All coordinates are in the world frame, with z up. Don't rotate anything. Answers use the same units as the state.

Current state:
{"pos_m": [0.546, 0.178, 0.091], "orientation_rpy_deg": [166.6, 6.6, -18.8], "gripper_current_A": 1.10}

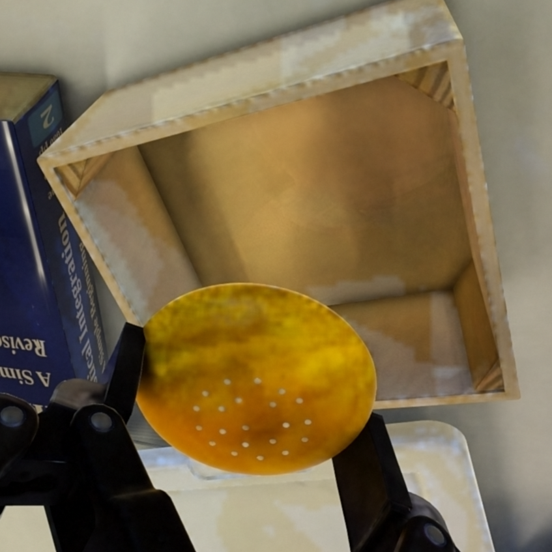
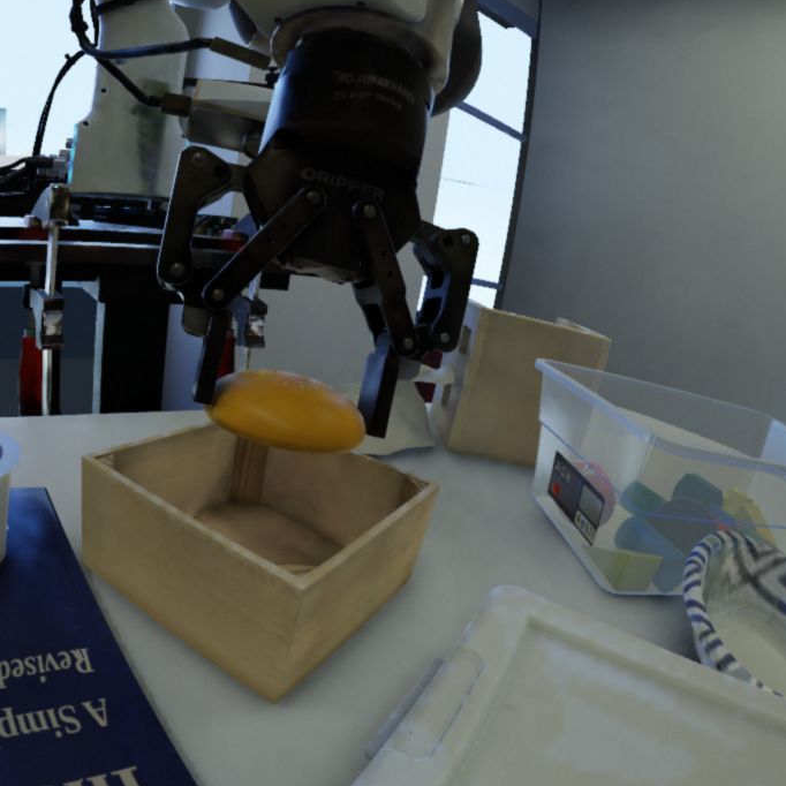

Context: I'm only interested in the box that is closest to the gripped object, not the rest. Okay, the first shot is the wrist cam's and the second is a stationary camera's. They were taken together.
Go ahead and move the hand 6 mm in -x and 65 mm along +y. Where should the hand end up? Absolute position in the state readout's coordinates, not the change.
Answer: [0.540, 0.243, 0.091]
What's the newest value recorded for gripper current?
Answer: 1.10 A
